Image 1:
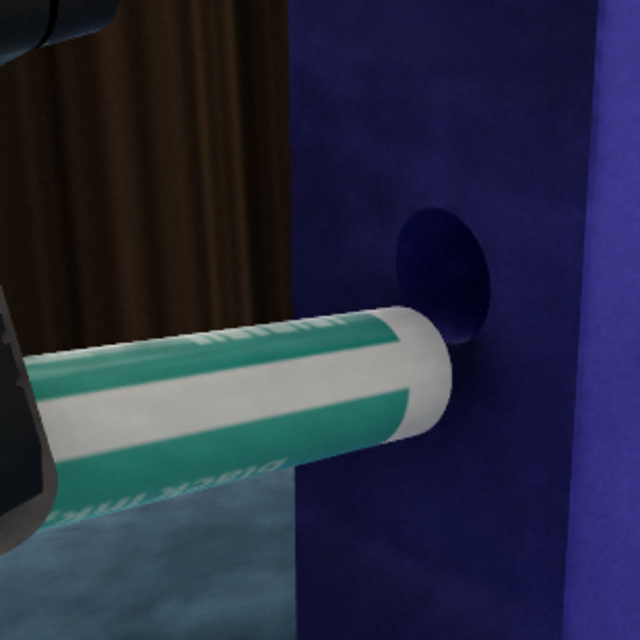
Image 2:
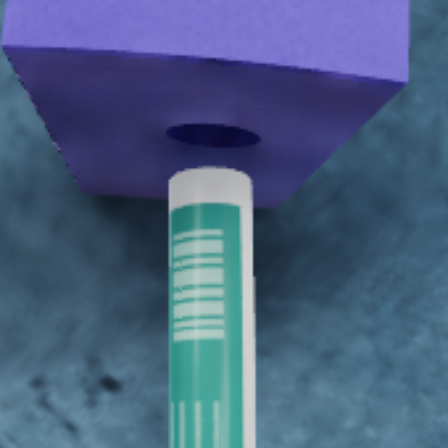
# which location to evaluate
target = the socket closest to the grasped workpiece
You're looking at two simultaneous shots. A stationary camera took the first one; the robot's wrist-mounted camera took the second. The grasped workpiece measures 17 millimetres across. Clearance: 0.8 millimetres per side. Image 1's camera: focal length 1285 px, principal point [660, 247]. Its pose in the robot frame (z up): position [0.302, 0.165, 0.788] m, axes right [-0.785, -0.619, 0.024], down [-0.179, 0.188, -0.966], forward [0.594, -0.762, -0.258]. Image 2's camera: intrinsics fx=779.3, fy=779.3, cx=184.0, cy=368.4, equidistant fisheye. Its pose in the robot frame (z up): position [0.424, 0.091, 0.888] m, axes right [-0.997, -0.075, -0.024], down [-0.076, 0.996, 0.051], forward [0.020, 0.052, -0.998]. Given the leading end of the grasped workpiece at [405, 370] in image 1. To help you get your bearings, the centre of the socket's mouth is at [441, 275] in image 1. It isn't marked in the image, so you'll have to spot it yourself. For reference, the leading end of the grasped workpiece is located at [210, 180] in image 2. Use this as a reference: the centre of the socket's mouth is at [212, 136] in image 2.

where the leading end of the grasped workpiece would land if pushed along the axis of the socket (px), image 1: [443, 357]
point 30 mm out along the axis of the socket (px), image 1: [245, 329]
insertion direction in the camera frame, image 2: [0.08, -1.00, -0.05]
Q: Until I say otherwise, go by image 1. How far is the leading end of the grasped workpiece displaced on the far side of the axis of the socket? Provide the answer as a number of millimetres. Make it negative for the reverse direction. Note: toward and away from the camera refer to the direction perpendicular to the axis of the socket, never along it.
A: 4.6
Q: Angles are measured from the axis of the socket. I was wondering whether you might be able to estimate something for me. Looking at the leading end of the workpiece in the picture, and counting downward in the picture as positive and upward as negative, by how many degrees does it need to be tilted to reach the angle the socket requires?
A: -6°
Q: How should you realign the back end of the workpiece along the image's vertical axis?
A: Tilt it down
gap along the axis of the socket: 6.7 mm
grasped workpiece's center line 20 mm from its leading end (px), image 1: [284, 394]
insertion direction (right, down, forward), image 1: [0.62, -0.19, 0.76]
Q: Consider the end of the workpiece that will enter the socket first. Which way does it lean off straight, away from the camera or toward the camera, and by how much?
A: Away from the camera, 8°
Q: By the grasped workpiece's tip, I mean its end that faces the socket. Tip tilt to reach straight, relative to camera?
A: 8° toward the camera.
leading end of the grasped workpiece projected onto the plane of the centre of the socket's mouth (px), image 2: [212, 149]
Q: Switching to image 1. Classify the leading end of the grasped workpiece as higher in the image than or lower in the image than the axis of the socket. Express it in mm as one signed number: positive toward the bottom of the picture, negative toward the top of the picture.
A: 10.6
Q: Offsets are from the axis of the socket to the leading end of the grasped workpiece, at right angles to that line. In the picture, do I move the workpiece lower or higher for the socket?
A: Move it higher in the picture.
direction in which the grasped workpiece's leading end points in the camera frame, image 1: [0.54, -0.06, 0.84]
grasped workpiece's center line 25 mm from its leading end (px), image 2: [211, 298]
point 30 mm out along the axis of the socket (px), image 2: [201, 289]
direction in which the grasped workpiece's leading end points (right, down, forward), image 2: [0.00, -1.00, 0.10]
